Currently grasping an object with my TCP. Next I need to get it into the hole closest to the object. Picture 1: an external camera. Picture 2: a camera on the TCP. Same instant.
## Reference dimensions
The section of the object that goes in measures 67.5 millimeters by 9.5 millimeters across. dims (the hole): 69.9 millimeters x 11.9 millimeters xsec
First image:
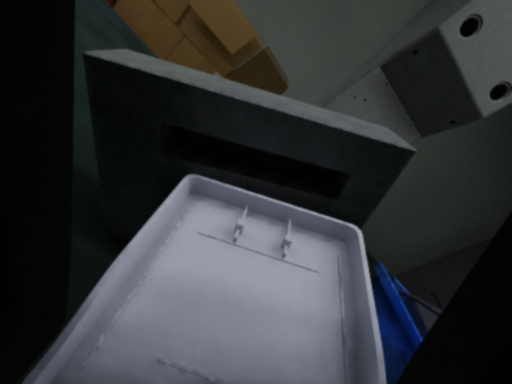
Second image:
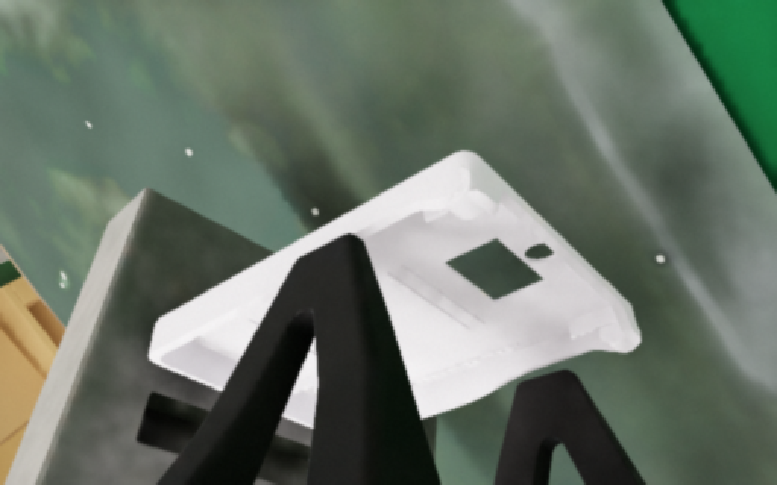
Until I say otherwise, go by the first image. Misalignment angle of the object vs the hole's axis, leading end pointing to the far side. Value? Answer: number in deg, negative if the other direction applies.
-5
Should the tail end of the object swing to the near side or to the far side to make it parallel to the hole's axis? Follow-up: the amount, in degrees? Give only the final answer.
Near side, 5 degrees
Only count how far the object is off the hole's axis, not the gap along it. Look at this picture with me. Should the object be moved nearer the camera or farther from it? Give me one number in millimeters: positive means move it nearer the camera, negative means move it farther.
+15.5 mm
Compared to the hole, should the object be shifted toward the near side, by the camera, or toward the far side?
Toward the near side, 15.5 mm.
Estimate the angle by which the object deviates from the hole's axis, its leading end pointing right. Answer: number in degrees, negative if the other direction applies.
+10
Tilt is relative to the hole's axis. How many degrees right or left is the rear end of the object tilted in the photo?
10° left.
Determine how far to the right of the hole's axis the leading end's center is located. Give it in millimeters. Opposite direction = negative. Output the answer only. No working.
+6.4
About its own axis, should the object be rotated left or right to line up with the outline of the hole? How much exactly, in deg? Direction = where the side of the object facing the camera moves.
Right, 2 degrees
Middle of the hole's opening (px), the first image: (255, 164)
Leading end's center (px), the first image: (270, 207)
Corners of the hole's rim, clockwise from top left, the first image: (161, 122), (351, 174), (336, 200), (159, 153)
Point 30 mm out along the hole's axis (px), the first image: (249, 215)
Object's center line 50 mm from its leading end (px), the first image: (230, 355)
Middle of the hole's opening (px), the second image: (270, 456)
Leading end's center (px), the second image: (259, 389)
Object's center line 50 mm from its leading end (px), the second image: (415, 323)
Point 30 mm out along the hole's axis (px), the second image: (343, 435)
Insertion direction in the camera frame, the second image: [-0.67, 0.36, 0.65]
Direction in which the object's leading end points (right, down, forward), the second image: [-0.77, 0.40, 0.50]
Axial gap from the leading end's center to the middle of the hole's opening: 5.0 mm
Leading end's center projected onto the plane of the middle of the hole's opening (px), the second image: (248, 394)
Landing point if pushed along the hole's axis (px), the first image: (270, 199)
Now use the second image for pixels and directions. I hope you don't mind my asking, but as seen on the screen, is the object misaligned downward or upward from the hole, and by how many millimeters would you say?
Upward, 16.7 mm
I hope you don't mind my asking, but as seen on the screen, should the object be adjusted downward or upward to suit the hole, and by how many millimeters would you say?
Downward, 16.7 mm
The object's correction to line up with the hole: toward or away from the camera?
Away
